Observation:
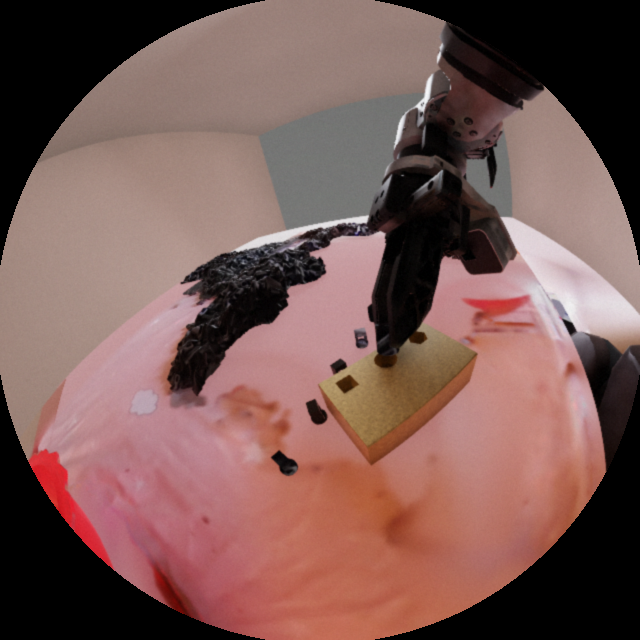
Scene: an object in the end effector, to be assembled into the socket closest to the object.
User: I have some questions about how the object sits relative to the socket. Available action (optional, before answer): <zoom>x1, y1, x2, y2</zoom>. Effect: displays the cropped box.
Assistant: <zoom>340, 290, 440, 390</zoom>
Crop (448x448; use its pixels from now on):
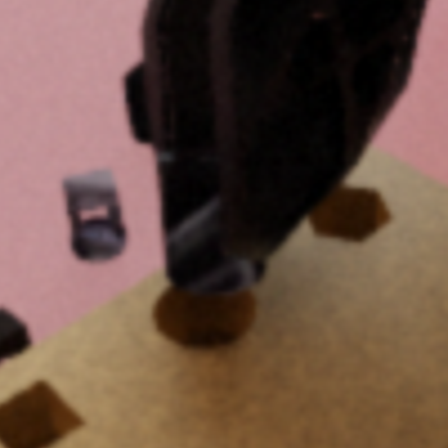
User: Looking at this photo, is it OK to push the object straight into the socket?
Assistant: Not yet. Tilt the object's rear end 28° closer to the camera, pivoting on its leading end. Shift the object 2 mm left and 1 mm closer to the camera. Then slide it straight in.
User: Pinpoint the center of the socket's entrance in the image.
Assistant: (205,310)
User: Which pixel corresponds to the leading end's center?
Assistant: (217,290)
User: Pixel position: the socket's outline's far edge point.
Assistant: (202,274)
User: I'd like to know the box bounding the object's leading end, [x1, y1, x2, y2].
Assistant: [172, 277, 262, 303]
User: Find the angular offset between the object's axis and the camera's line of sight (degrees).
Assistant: 75
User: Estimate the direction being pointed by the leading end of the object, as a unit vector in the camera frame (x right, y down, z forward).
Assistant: [0.12, 0.99, 0.08]
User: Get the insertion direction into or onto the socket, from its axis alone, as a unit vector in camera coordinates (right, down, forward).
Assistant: [0.24, 0.82, 0.53]
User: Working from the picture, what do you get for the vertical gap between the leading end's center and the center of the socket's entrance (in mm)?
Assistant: 3
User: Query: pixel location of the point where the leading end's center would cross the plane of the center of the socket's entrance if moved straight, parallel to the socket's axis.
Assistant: (218,303)
